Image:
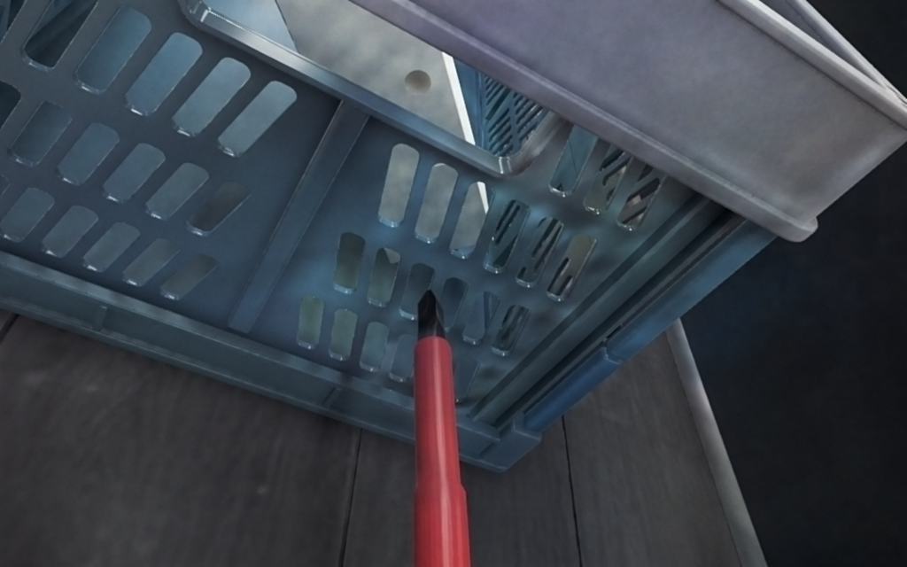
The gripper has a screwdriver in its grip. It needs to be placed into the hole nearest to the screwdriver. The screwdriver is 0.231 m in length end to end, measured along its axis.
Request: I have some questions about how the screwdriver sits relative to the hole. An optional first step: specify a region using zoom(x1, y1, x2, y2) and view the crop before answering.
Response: zoom(170, 0, 660, 490)
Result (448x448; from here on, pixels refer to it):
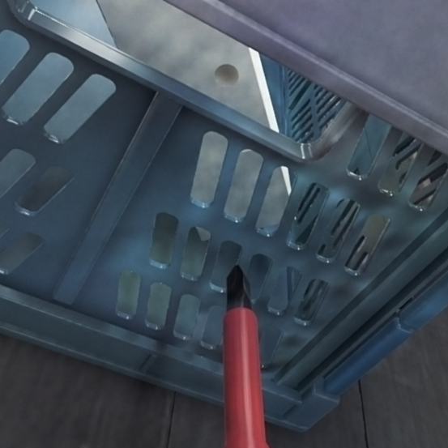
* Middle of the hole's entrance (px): [226, 75]
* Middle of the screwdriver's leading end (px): [237, 266]
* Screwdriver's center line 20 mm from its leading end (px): [240, 335]
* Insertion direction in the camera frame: [-0.07, -0.72, 0.69]
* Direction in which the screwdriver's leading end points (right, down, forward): [-0.06, -0.72, 0.69]
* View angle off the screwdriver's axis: 47 degrees
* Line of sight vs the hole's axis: 29 degrees
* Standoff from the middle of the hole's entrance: 84.4 mm
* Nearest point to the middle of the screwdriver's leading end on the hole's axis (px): [237, 259]
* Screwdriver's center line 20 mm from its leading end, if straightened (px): [241, 334]
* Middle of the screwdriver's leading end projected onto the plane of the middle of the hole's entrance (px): [226, 81]
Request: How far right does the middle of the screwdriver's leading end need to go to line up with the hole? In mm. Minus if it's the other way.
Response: +0.2
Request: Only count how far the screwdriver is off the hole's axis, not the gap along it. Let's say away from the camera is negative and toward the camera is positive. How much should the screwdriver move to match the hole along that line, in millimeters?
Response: +2.2 mm
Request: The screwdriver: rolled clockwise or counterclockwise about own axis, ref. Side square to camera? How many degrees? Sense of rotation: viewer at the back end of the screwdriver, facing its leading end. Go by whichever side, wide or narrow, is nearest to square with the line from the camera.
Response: 21 degrees counterclockwise
